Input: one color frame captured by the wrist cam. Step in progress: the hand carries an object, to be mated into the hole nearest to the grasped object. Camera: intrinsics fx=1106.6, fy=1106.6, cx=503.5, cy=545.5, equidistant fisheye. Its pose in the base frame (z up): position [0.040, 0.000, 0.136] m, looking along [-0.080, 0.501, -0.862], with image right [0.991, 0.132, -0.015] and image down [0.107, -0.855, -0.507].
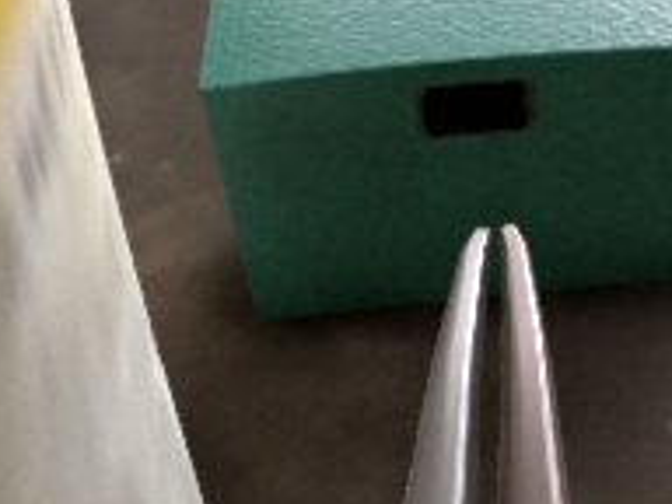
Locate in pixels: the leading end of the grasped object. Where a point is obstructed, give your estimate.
(495, 234)

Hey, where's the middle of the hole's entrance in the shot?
(476, 108)

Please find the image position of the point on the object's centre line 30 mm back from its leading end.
(491, 399)

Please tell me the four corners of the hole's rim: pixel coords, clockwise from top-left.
(420, 89), (530, 80), (530, 128), (424, 137)

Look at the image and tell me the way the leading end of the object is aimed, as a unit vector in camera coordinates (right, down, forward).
[0.01, -0.77, 0.64]

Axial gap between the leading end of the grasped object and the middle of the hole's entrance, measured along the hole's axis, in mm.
30 mm

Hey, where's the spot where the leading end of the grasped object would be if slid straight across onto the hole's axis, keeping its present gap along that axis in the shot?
(502, 249)

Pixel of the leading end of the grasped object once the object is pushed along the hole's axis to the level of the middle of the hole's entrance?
(470, 94)

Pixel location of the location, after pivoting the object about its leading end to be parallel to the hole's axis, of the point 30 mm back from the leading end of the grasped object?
(529, 429)

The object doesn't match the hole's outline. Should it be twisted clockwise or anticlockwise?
clockwise

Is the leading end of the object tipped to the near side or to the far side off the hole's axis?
far side

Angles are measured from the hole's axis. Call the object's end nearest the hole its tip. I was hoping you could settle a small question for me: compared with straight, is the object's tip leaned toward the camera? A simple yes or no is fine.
No

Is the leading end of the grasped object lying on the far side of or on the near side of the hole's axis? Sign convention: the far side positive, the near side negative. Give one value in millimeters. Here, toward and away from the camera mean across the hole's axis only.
-3

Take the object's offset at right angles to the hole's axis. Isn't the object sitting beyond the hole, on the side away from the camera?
No

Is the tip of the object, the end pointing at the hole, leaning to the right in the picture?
Yes

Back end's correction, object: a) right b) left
a

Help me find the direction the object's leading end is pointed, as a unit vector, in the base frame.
[-0.13, 0.98, -0.17]

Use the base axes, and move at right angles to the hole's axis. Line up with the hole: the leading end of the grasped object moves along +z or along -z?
-z

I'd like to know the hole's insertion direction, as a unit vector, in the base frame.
[-0.25, 0.97, 0.00]
